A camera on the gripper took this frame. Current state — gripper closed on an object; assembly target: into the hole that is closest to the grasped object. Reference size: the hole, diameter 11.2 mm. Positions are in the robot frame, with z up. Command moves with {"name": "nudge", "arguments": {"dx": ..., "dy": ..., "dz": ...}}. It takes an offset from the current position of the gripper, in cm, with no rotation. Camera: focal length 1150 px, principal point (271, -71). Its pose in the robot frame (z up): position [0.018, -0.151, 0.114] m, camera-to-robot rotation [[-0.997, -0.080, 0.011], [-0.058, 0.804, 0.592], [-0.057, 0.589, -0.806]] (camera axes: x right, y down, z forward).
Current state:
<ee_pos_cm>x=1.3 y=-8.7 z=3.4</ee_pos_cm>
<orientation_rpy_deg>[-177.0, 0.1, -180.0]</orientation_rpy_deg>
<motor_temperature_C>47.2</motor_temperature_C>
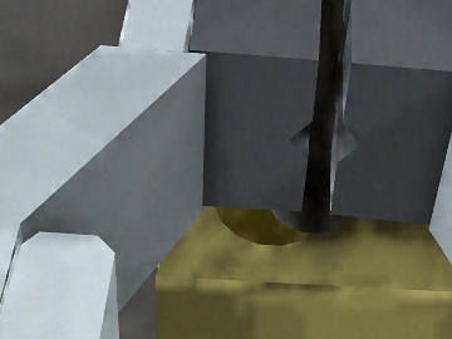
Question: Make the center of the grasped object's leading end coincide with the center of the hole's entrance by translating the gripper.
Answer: {"name": "nudge", "arguments": {"dx": 0.4, "dy": 0.4, "dz": -0.3}}

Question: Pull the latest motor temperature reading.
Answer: 47.2 C
